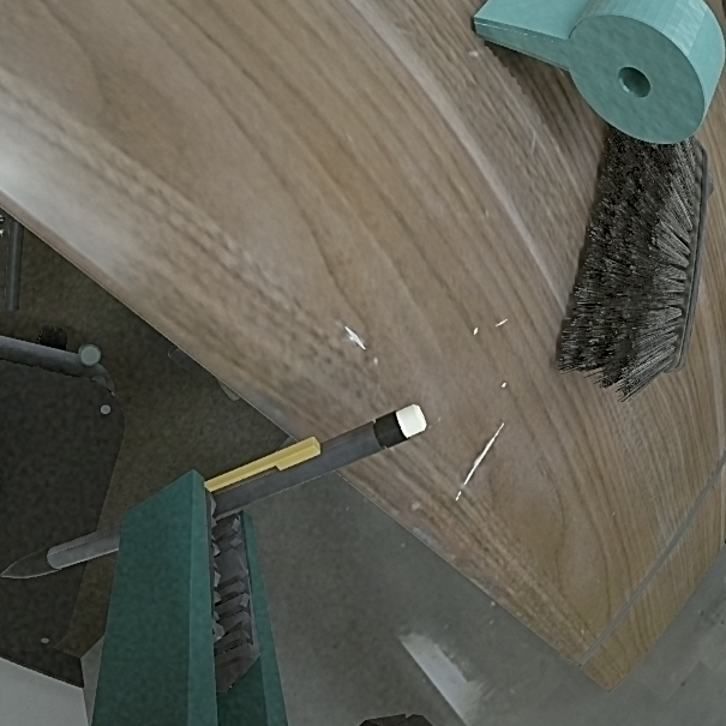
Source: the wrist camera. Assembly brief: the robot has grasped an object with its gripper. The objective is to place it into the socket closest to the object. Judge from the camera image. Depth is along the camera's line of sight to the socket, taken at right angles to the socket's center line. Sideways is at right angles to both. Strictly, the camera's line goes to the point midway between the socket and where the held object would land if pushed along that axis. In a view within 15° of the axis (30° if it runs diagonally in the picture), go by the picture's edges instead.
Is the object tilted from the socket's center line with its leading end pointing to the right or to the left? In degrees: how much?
27 degrees right
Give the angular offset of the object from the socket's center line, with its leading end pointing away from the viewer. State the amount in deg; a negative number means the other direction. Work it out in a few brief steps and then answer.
If it were straight, the object would be seen about 83° from end-on
It's seen about 97° from end-on
Its rear end leans 97 - 83 = 14° away from the viewer, so its leading end points toward the viewer
Answer: -14
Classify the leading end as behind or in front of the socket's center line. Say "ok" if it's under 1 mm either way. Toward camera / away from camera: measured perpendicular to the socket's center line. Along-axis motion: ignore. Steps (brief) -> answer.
Leading end at (422, 415), socket at (634, 82)
Gap along the axis ≈ 116.9 mm
Pushed straight in, it lands at (637, 90)
Its miss has a component of 4.9 px away from the viewer
Scale that way ≈ 2.3 px/mm
Offset = 4.9 / 2.3 = 2.1 mm
Answer: Behind
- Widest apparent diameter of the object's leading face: 28 px
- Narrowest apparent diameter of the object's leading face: 3 px
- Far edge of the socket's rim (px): (628, 93)
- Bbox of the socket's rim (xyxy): [617, 66, 650, 97]
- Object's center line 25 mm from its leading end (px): (324, 458)
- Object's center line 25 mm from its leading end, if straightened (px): (349, 501)
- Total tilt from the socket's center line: 30 degrees
